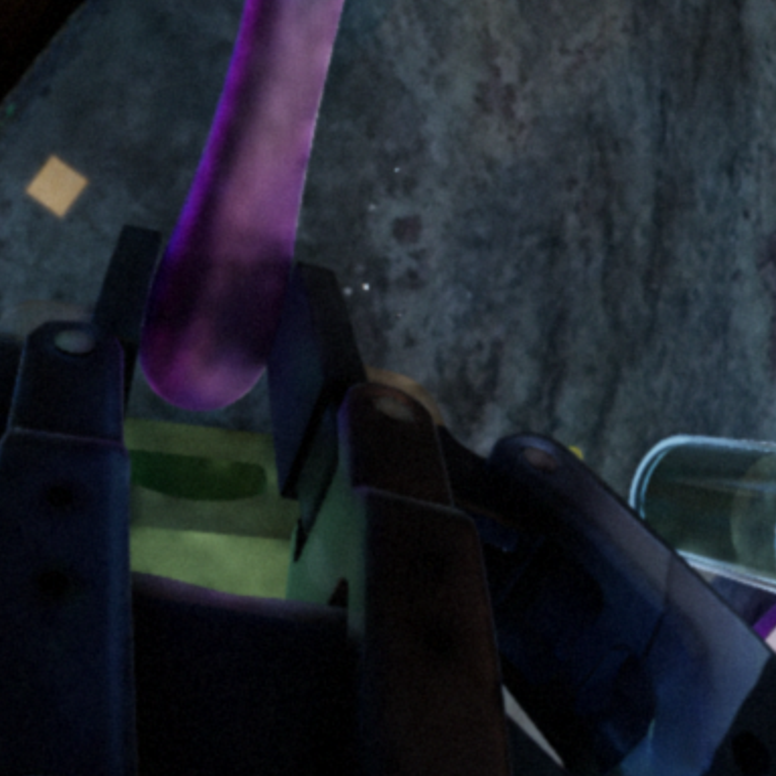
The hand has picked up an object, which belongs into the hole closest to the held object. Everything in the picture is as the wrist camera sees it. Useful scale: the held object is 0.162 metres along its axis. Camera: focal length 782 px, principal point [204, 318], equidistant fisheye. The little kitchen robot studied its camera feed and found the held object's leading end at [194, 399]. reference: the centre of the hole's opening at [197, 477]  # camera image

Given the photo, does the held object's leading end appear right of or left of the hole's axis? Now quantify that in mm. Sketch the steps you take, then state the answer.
Leading end at [194, 399], hole at [197, 477]
Gap along the axis ≈ 17.0 mm
Pushed straight in, it lands at [177, 467]
Its miss has a component of 21.5 px left
Scale that way ≈ 5.07 px/mm
Offset = 21.5 / 5.07 = 4.2 mm
Answer: 4.2 mm left

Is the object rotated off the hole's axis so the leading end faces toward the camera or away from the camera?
Away

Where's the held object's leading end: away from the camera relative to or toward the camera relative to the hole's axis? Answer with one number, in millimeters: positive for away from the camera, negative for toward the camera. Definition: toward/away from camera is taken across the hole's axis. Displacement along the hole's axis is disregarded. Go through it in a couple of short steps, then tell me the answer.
Leading end at [194, 399], hole at [197, 477]
Gap along the axis ≈ 17.0 mm
Pushed straight in, it lands at [177, 467]
Its miss has a component of 4.7 px away from the camera
Scale that way ≈ 3.22 px/mm
Offset = 4.7 / 3.22 = 1.5 mm
Answer: 1.5

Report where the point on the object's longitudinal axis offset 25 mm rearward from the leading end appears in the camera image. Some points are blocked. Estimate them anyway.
[220, 293]

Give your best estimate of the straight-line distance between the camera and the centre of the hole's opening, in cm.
15.5 cm

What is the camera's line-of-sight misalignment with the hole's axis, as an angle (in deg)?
50

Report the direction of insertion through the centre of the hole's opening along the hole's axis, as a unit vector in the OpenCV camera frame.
[-0.21, 0.86, 0.48]

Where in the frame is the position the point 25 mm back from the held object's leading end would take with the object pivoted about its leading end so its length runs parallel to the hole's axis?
[224, 281]
